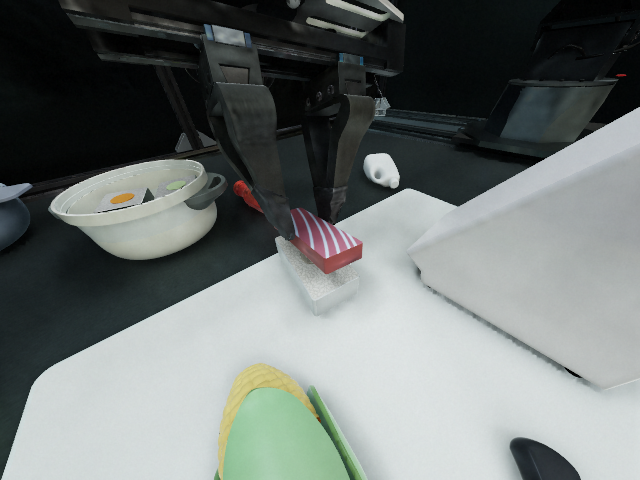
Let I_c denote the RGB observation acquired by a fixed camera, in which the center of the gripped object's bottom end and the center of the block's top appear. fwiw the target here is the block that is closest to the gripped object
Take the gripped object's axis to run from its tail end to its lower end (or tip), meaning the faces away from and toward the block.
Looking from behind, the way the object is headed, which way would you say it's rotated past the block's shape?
Counterclockwise.
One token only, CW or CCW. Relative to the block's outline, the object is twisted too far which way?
CCW
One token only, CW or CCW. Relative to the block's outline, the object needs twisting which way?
CW
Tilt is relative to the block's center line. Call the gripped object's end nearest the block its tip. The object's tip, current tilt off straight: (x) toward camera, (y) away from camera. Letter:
x
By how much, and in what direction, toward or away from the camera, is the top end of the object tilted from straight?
12° away from the camera
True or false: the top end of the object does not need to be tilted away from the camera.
True
